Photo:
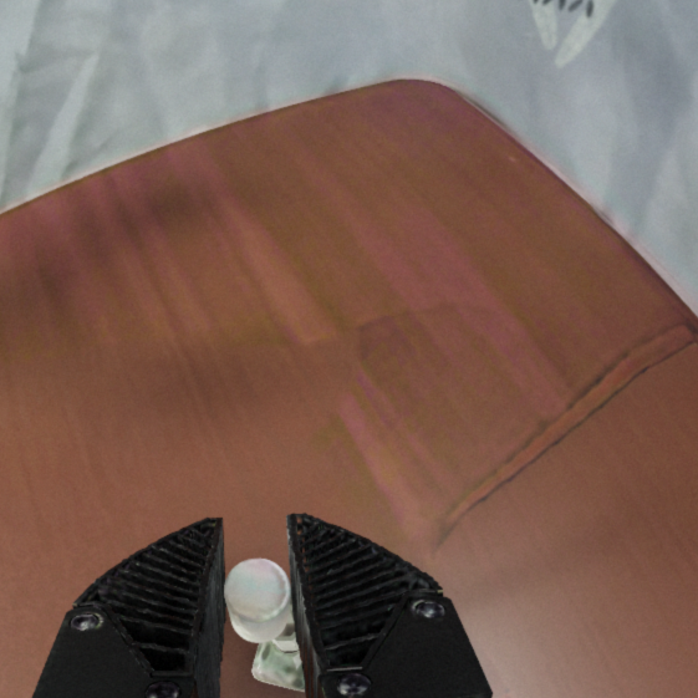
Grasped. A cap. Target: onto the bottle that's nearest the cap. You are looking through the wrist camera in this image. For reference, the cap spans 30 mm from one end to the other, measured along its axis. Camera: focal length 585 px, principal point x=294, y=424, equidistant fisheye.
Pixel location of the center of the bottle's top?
x=283, y=622

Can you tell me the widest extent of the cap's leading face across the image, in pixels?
57 px

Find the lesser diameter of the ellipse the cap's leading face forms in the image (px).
55 px

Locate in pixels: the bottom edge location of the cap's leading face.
x=258, y=643

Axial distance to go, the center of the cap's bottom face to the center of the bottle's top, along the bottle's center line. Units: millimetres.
Unclear when looking along the axis: about 4 to 23 mm. A look from the side would settle it.

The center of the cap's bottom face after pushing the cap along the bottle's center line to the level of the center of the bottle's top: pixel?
x=264, y=623

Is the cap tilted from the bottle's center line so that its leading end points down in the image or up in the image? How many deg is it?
Down, 2°

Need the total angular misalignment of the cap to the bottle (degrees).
6°
